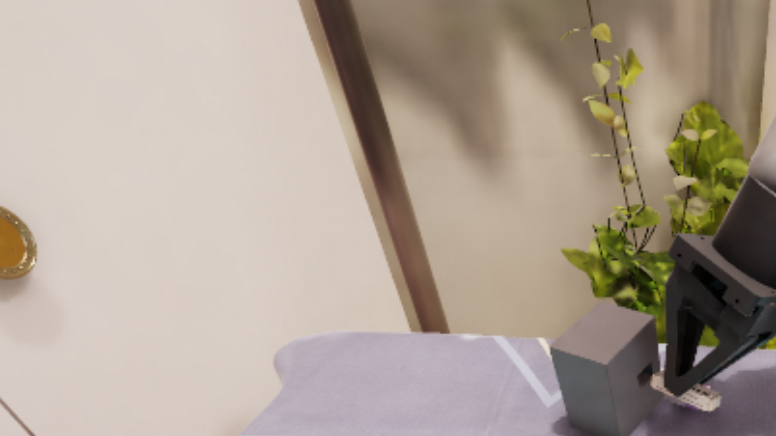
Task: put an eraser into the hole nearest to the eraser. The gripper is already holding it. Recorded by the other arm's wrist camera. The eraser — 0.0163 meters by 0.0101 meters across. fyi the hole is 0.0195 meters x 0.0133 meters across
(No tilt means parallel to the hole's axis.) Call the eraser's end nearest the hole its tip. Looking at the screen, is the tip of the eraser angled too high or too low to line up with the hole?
Too high
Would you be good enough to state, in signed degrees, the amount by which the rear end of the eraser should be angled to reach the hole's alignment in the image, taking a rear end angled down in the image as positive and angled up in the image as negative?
-5.3°
